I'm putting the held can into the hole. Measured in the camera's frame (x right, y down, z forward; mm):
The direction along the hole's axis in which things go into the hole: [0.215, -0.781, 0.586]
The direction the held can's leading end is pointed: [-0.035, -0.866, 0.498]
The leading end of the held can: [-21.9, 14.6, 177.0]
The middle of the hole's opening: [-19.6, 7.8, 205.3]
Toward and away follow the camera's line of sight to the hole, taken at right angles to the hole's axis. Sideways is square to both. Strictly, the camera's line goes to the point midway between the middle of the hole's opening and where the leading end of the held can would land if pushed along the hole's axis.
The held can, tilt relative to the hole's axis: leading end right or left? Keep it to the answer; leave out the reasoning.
Left

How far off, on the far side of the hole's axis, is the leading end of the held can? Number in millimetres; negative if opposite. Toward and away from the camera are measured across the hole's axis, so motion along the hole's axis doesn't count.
-18.6

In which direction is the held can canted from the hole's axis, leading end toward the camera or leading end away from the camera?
Toward
